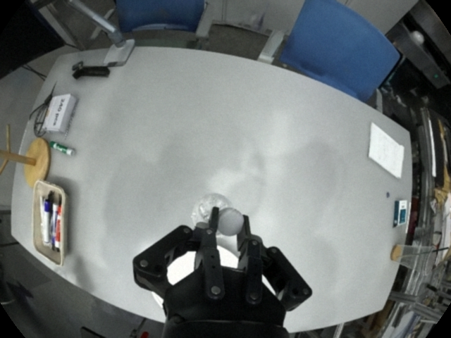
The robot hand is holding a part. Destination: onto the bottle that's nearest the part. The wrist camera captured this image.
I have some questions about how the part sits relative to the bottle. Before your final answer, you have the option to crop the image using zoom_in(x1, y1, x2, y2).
zoom_in(170, 170, 270, 270)
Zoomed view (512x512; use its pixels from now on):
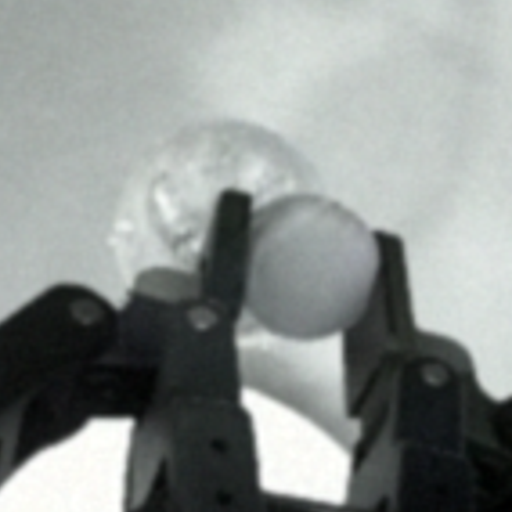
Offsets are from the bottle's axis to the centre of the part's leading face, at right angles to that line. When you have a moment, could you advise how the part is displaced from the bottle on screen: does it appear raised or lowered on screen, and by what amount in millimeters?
Raised, 2.0 mm
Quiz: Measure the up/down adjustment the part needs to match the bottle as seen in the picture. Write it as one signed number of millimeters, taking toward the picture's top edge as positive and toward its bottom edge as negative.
-2.0 mm
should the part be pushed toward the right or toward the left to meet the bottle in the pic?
toward the left
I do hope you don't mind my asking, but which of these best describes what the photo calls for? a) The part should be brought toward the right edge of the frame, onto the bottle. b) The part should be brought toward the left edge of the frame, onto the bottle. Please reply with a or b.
b
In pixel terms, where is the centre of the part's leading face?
(299, 261)
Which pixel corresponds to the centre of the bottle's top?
(228, 265)
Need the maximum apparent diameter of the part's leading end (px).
140
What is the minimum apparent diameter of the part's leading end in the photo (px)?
135
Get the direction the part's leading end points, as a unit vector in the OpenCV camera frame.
[-0.13, 0.12, 0.98]
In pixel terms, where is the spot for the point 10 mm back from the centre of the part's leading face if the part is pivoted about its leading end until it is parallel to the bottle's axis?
(303, 269)
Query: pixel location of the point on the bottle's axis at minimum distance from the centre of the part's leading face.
(228, 271)
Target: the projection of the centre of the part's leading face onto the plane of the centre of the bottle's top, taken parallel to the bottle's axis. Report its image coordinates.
(296, 256)
